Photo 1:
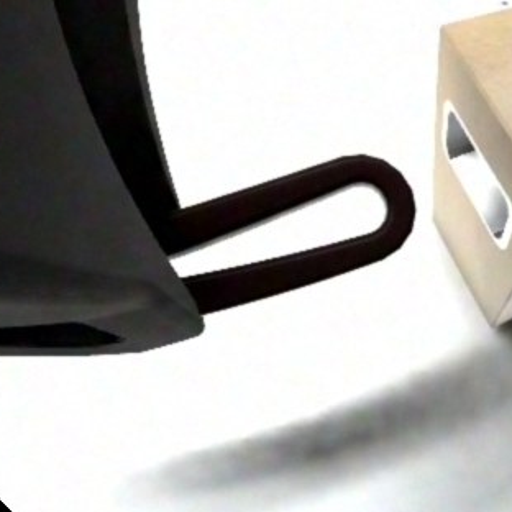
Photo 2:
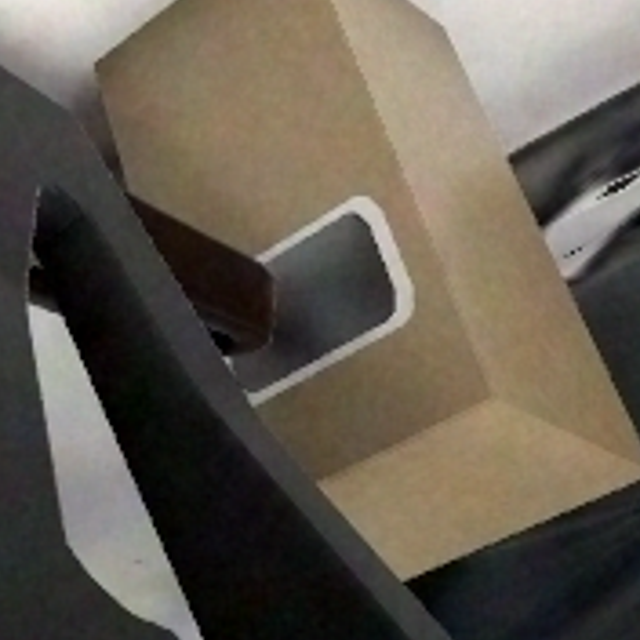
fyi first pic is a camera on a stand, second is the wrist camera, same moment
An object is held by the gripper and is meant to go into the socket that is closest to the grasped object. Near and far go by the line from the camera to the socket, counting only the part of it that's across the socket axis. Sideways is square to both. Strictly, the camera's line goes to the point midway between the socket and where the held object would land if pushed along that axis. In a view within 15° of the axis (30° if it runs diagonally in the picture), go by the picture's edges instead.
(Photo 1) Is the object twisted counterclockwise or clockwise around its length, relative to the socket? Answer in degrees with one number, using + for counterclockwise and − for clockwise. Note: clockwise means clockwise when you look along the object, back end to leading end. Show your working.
Across its leading end, its midline runs from [399, 165] to [421, 218]
Matched to the socket, that would run from [399, 169] to [422, 215]
So it's rolled about 24° clockwise
Answer: -24

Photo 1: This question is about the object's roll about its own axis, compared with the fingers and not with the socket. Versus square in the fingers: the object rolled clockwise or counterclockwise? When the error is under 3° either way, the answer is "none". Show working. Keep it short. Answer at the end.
Across its leading end, its midline runs from [399, 165] to [421, 218]
Square in the fingers, that would run from [399, 168] to [422, 215]
So it's rolled about 22° clockwise
Answer: clockwise

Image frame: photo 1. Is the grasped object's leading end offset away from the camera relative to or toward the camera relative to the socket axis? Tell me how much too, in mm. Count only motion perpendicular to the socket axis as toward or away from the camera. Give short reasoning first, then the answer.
Photo 1: leading end at [410, 191], socket at [473, 176]
Photo 2: leading end at [241, 325], socket at [301, 303]
Let g be the gap along the axis, d the offset away from photo 1's camera, and s the offset downward in photo 1
s ≈ -1.3 mm
In photo 1 it looks 10.1 mm out along the axis: 0.95 g + 0.3 d = 10.1
In photo 2 it looks 4.8 mm across the axis (down is positive): -0.91 d + 0.41 s = 4.8
Solving: g = 12.5 mm, d = -5.9 mm
Answer: toward, 5.9 mm

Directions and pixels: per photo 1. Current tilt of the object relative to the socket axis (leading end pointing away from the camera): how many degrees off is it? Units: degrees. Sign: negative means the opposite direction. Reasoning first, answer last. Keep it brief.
If it were straight, the object would be seen about 81° from end-on
It's seen about 82° from end-on
Its back end leans 82 - 81 = 1° away from the camera, so its leading end points toward the camera
Answer: -1

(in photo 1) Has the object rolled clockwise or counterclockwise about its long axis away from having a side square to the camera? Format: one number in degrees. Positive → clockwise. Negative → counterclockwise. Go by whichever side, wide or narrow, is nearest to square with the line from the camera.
-3
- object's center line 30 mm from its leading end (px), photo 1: [229, 252]
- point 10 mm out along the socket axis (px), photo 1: [420, 196]
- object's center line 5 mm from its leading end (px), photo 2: [213, 312]
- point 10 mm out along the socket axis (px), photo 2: [250, 279]
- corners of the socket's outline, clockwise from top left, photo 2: [210, 296], [361, 203], [404, 312], [242, 400]
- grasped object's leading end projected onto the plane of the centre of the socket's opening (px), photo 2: [305, 352]
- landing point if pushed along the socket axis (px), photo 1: [481, 165]
